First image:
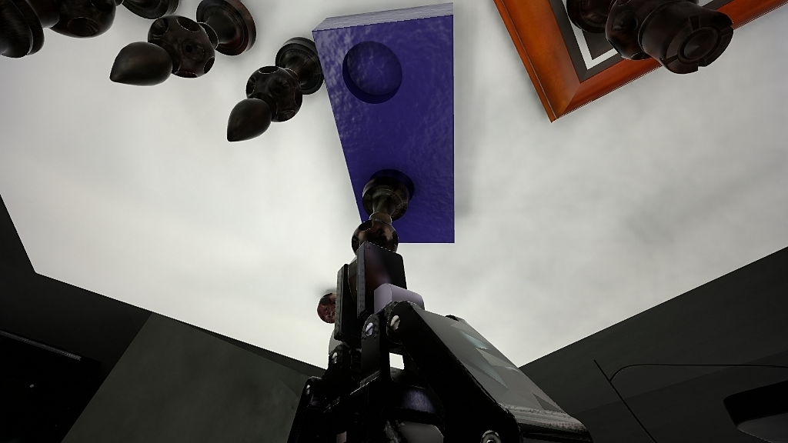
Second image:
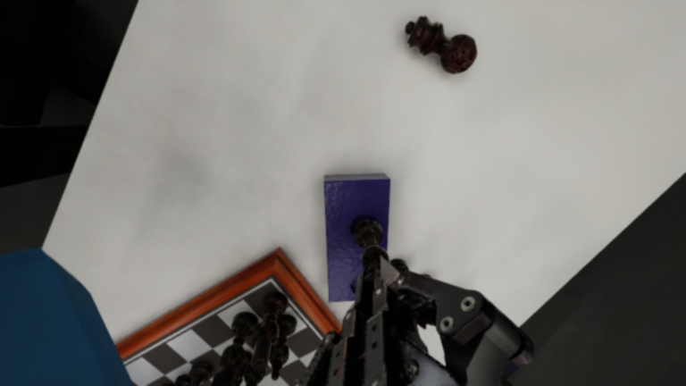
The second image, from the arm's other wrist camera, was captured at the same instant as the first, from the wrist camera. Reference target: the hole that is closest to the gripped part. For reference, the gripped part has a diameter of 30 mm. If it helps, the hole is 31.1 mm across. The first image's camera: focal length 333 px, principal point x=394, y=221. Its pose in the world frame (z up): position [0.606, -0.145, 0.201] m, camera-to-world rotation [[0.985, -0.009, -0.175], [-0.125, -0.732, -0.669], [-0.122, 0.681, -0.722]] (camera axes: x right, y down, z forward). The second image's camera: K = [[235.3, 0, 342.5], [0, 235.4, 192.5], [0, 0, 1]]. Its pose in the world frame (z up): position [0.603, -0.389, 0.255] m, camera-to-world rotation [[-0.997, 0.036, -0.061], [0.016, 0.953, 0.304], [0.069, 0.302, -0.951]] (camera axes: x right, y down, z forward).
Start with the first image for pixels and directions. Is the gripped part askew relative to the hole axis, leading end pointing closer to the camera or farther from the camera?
Farther
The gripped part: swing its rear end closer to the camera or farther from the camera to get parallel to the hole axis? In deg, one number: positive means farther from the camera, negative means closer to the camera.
5
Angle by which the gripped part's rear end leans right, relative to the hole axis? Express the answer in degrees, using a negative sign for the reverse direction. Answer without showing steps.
1
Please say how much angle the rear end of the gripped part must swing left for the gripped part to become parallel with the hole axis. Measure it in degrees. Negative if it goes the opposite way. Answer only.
1
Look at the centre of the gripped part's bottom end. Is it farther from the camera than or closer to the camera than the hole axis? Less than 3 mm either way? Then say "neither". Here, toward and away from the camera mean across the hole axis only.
neither
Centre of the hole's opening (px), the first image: x=390, y=188
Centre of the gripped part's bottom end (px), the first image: x=386, y=195
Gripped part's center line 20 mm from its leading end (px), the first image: x=382, y=214
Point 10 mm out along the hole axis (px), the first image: x=388, y=198
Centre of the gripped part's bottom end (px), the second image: x=367, y=231
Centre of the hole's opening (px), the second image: x=364, y=227
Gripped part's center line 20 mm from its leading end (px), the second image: x=370, y=242
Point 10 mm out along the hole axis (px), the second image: x=365, y=232
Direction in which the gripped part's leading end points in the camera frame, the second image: [-0.03, -0.37, 0.93]
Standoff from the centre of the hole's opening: 8 mm
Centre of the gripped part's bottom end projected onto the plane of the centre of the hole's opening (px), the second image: x=366, y=228
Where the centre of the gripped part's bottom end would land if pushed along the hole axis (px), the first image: x=388, y=187
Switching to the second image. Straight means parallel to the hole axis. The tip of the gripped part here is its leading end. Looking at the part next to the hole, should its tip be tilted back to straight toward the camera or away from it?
Its tip should be tilted back away from the camera.
